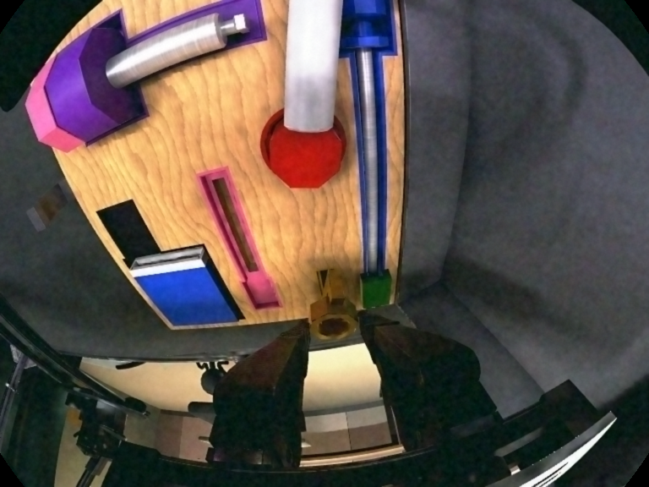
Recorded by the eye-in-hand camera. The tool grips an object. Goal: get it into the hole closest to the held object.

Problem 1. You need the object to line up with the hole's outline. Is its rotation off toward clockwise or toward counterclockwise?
It's off toward clockwise.

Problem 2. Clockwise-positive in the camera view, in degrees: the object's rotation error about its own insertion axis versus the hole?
15°

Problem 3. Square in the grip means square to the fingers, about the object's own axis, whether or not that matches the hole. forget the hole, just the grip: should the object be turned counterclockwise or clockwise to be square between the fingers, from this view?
counterclockwise

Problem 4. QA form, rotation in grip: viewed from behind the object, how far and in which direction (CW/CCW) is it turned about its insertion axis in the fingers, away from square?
12° CW

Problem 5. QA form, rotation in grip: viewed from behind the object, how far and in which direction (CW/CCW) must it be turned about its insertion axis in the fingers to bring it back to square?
12° CCW

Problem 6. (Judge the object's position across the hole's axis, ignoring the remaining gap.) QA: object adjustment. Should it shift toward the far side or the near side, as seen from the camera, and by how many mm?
Far side, 2.7 mm

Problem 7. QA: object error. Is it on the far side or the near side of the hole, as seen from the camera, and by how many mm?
Near side, 2.7 mm
